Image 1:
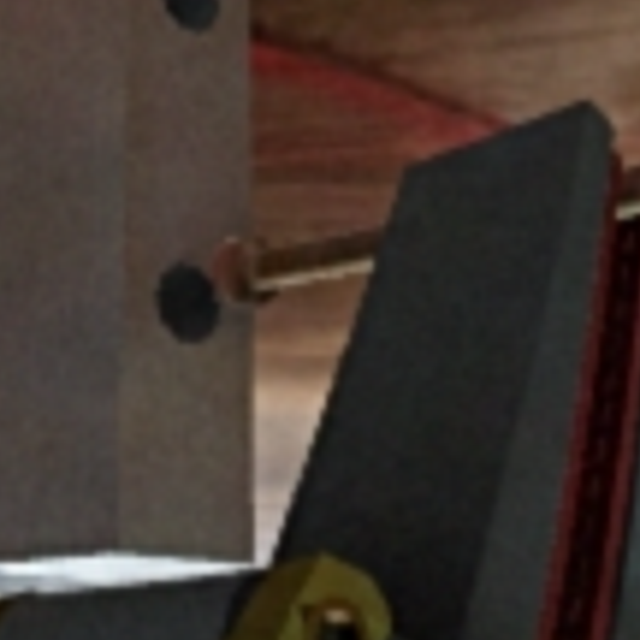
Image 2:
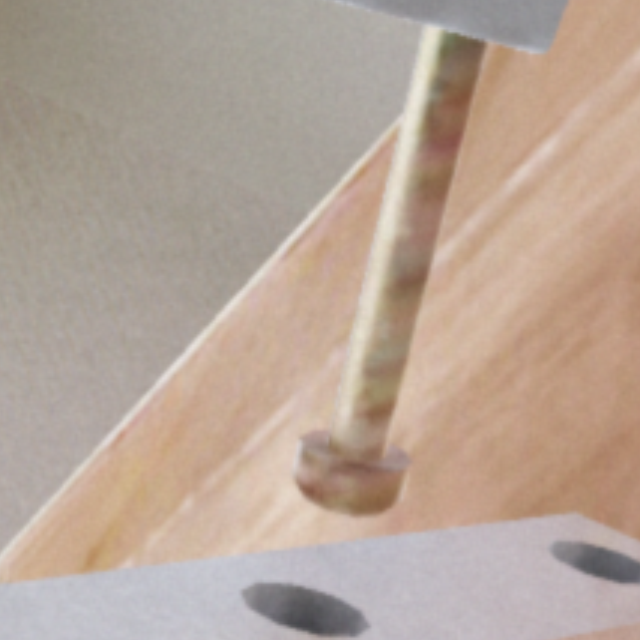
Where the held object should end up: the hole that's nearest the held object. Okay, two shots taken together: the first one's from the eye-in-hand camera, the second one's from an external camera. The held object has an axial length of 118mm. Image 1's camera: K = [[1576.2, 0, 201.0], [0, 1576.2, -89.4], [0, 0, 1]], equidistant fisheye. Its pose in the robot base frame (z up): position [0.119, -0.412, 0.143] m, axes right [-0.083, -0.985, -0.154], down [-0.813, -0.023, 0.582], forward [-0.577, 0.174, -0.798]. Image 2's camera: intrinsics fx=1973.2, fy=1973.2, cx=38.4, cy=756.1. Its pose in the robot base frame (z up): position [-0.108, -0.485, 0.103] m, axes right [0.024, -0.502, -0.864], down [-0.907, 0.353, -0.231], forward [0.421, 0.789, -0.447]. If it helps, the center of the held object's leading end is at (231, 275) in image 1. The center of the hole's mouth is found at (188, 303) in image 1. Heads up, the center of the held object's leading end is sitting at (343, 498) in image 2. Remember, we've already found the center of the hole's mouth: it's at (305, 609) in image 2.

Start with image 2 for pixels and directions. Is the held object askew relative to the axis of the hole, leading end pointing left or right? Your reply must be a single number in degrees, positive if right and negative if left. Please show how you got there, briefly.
Leading end at (343, 498)
30 mm back along its center line: (440, 100)
If it were straight, that would be at (458, 100)
The difference has a component of 17.7 px left
At about 14.33 px/mm, that's 17.7 / 14.33 = 1.2 mm
Its back end leans asin(1.2 / 30) = 2° that way, so its leading end points right
Answer: +2

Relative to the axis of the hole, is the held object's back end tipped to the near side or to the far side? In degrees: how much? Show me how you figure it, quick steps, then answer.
If it were straight, the held object would be seen about 74° from end-on
It's seen about 70° from end-on
Its back end leans 74 - 70 = 4° to the near side, so its leading end points to the far side
Answer: Near side, 4 degrees
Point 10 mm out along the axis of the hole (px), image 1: (242, 288)
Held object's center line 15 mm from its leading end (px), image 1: (320, 257)
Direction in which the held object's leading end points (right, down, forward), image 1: [-0.66, 0.29, 0.70]
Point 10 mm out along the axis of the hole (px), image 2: (339, 489)
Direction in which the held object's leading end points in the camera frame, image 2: [-0.15, 0.86, 0.48]
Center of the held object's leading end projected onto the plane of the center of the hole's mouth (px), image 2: (313, 603)
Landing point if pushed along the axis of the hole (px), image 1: (184, 289)
